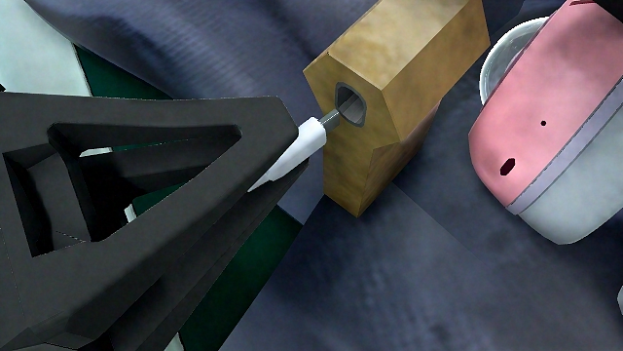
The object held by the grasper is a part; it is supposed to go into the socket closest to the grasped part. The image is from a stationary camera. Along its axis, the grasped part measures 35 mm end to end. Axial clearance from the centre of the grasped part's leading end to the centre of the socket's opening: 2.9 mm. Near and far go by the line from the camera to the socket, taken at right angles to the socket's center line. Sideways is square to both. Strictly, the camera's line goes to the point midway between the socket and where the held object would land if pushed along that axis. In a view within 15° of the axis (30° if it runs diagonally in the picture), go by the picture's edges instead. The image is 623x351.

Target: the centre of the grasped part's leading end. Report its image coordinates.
(337, 117)

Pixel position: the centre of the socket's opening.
(350, 105)

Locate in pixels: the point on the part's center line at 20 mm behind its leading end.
(284, 156)

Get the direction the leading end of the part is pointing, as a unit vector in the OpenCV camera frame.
[0.78, -0.60, 0.19]

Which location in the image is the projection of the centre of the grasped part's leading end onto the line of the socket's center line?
(343, 111)

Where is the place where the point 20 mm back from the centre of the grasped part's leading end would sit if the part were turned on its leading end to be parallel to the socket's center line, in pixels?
(292, 162)

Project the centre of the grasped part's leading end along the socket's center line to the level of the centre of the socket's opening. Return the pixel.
(343, 110)

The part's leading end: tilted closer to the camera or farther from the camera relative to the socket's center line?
closer

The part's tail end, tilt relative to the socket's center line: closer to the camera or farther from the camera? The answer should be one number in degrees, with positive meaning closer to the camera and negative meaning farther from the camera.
-8.2

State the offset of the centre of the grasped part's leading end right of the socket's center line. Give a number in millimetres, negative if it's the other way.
-0.3

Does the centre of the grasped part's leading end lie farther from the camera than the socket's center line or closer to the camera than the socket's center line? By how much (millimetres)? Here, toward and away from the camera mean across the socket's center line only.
farther, 5.7 mm

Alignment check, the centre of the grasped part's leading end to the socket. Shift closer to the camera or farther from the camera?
closer

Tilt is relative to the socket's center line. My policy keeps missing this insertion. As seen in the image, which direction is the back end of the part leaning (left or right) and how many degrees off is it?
Left, 7.8 degrees

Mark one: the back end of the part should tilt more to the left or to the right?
right
